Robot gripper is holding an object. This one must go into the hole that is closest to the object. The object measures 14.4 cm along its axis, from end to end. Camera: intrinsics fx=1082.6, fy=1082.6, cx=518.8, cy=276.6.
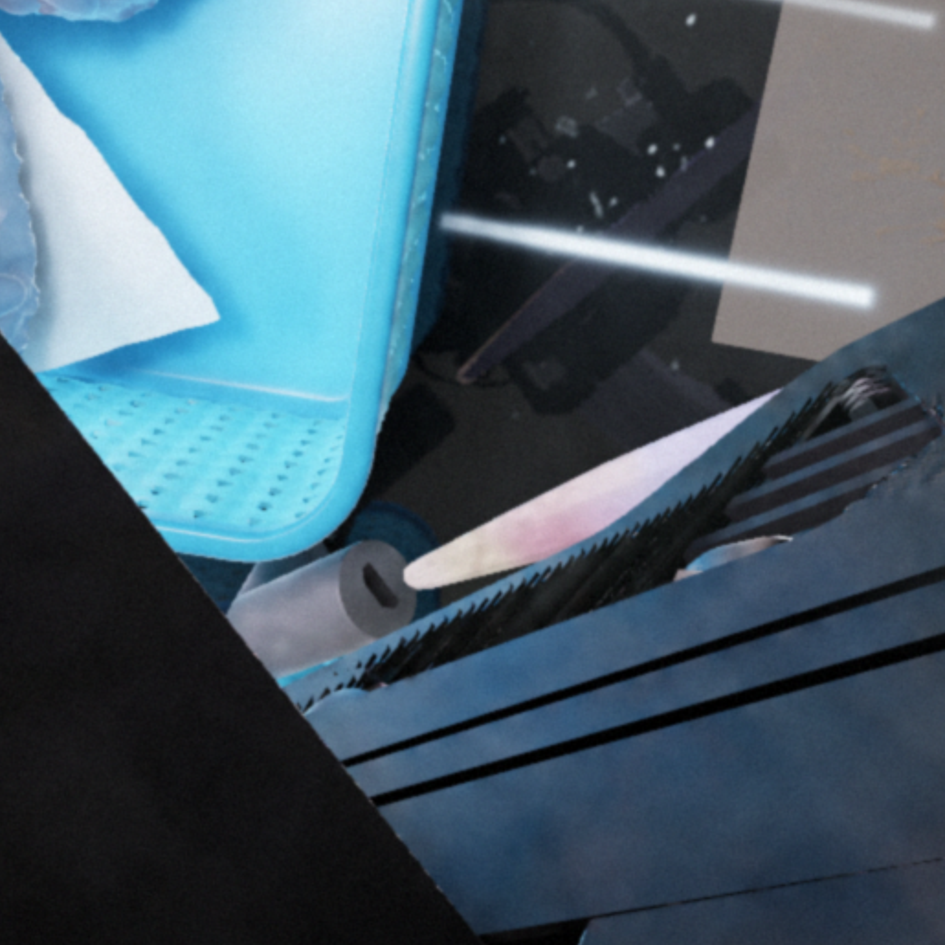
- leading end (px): (407, 581)
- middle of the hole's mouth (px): (378, 588)
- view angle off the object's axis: 40 deg
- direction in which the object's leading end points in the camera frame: [-0.68, 0.41, 0.61]
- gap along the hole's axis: 9.4 mm
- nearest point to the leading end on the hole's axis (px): (420, 571)
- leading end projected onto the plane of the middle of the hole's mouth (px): (365, 598)
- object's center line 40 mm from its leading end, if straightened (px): (627, 493)
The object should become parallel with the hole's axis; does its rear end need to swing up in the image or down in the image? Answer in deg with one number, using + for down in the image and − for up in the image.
-1
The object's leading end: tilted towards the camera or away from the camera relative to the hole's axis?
away
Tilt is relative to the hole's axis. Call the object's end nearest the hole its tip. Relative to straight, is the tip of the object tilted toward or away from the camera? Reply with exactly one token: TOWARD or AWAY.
AWAY
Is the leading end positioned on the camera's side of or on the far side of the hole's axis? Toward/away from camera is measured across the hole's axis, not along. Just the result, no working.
camera's side
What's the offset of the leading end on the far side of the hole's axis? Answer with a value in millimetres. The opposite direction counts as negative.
-2.9
